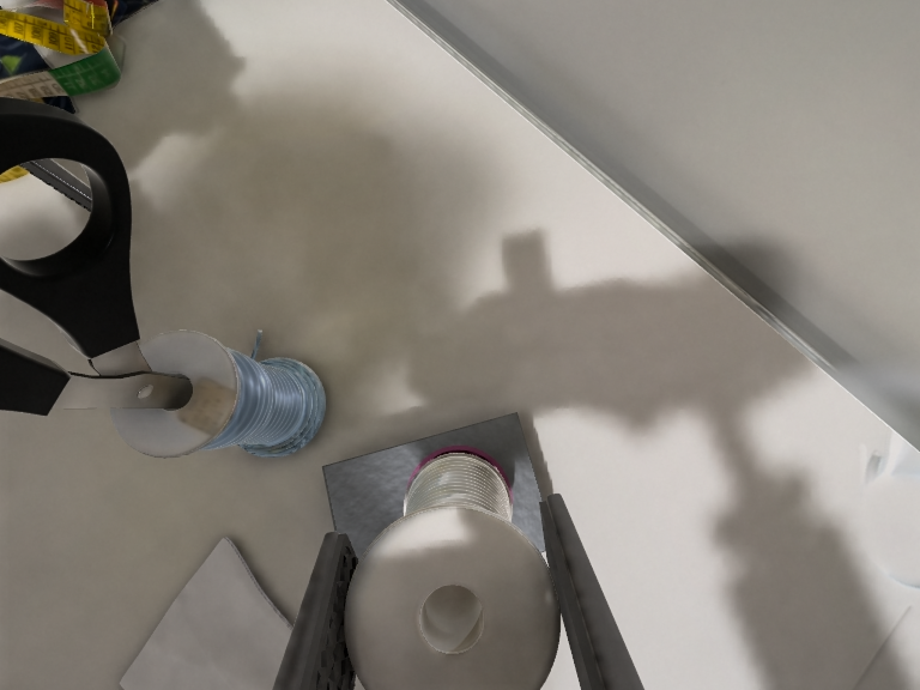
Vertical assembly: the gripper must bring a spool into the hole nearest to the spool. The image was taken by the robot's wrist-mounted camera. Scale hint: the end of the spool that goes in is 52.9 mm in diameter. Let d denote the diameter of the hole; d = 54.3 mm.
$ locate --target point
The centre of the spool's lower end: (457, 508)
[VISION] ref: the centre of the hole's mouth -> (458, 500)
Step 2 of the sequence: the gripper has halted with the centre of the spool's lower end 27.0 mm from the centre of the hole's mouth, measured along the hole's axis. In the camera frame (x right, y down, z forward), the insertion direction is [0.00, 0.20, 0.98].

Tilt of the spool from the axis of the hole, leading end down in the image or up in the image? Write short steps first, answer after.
Leading end at (457, 508)
50 mm back along its center line: (456, 543)
If it were straight, that would be at (457, 531)
The difference has a component of 11.8 px down in the image
At about 2.86 px/mm, that's 11.8 / 2.86 = 4.1 mm
Its back end leans asin(4.1 / 50) = 5° that way, so its leading end points up in the image
Answer: up
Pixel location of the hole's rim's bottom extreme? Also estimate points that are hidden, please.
(458, 553)
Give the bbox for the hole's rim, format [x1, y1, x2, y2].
[409, 450, 508, 553]
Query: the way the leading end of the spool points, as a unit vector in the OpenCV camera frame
[0.01, 0.12, 0.99]
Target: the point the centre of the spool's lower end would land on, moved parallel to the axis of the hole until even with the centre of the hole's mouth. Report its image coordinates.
(457, 499)
